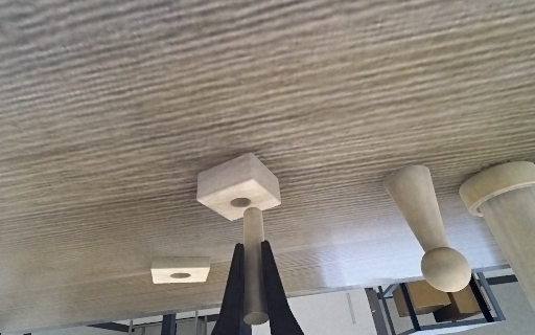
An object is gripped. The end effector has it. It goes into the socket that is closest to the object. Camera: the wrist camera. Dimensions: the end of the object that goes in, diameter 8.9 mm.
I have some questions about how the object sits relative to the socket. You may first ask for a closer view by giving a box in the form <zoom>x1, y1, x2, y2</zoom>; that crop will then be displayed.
<zoom>180, 160, 310, 290</zoom>
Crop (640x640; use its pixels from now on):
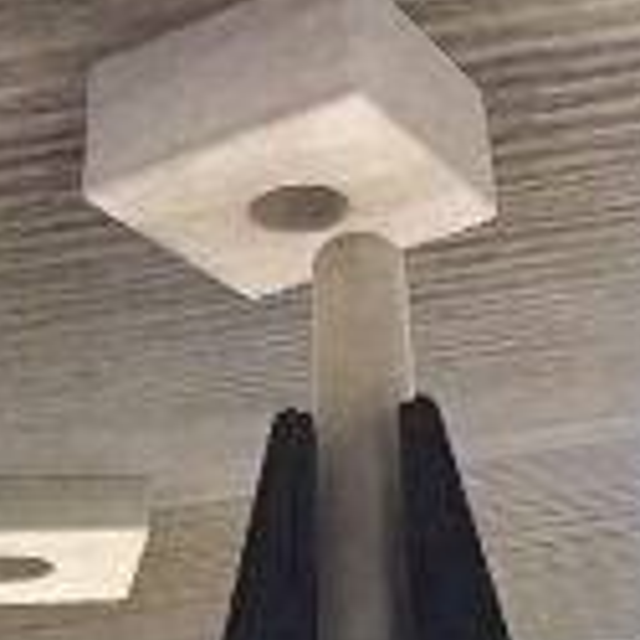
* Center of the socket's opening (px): [299, 212]
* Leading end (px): [358, 261]
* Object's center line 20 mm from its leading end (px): [366, 435]
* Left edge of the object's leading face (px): [311, 263]
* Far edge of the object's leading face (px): [359, 293]
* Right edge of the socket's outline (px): [350, 209]
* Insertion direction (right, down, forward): [-0.09, -0.82, 0.57]
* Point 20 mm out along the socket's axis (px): [309, 413]
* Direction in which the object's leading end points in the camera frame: [-0.07, -0.60, 0.79]
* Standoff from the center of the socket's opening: 5.4 mm
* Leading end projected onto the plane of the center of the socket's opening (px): [354, 211]
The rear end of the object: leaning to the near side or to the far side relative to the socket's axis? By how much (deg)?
17.9° to the near side
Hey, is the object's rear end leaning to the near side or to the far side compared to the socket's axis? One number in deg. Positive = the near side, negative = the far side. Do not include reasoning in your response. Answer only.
17.9
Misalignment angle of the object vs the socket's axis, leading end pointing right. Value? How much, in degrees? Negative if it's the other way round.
1.4
